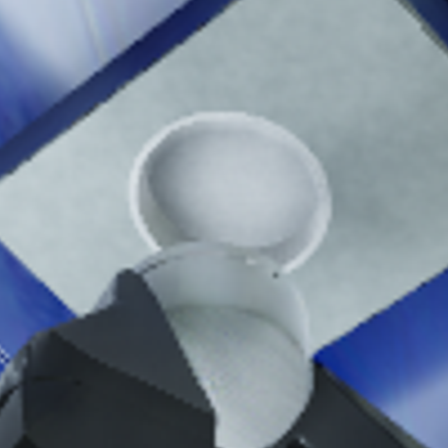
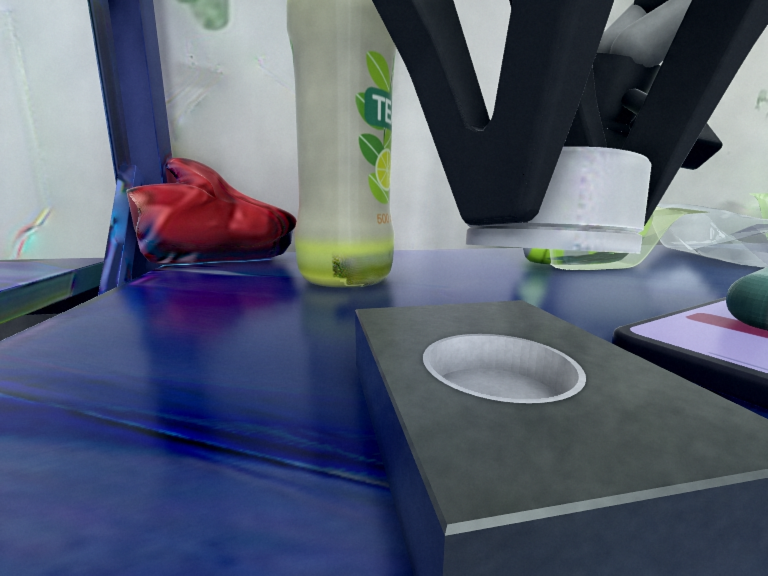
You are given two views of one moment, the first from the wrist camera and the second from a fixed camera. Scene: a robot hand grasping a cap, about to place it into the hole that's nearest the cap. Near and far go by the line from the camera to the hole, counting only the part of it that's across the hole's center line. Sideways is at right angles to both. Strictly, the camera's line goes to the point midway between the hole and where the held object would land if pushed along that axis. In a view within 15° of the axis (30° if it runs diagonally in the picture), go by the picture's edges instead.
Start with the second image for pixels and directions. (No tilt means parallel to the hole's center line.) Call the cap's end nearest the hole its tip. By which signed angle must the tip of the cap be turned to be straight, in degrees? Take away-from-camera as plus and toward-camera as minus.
+7°

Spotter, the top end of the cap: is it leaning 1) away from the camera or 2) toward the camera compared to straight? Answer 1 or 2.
1

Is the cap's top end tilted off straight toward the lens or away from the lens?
Away from the lens, 7 degrees.

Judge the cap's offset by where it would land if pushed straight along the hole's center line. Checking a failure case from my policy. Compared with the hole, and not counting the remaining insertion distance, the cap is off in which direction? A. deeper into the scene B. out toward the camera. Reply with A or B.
B

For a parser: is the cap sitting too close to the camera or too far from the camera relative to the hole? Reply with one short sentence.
It is too close to the camera.

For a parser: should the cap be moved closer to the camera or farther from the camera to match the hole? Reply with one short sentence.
It should be moved farther from the camera.

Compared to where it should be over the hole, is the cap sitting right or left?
right
